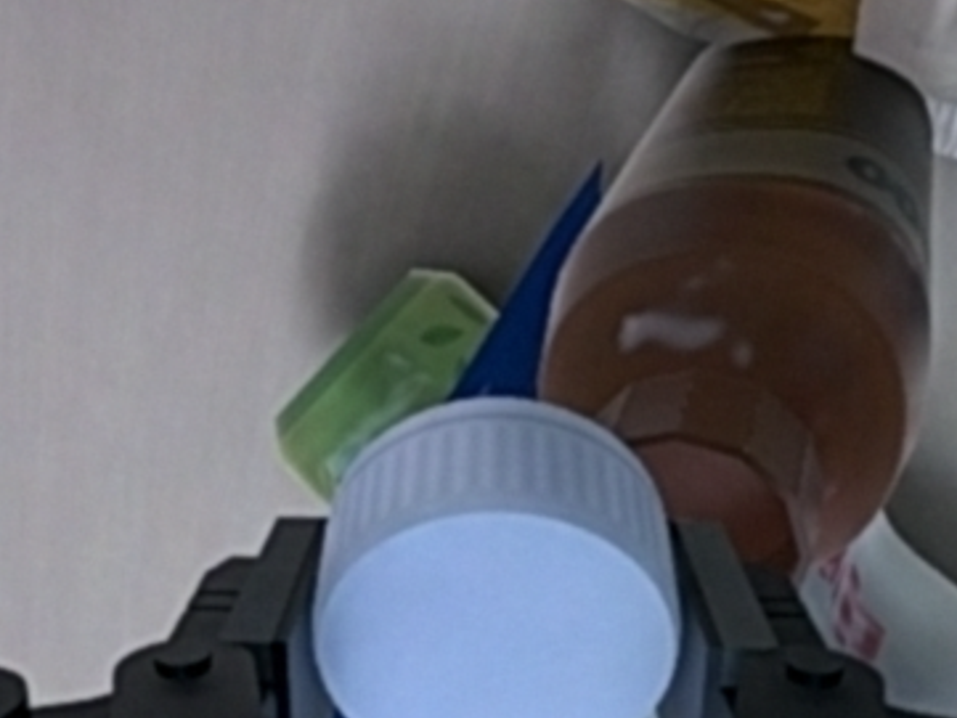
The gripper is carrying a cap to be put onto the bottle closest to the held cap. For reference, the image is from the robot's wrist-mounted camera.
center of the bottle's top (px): [677, 548]
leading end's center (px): [496, 537]
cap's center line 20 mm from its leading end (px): [495, 652]
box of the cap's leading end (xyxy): [329, 392, 664, 660]
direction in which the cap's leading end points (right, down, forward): [0.02, -0.64, 0.77]
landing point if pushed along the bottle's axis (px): [532, 465]
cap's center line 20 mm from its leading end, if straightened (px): [444, 639]
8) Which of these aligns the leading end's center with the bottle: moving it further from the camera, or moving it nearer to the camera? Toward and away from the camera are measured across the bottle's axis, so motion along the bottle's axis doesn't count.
further
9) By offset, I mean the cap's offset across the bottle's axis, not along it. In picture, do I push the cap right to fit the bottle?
Yes
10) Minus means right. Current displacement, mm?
21 mm
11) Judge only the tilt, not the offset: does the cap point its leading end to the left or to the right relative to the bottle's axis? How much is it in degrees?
left, 16°
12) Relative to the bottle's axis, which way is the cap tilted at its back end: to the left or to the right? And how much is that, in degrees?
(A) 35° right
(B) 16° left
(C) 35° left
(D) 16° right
D
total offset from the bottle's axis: 21 mm
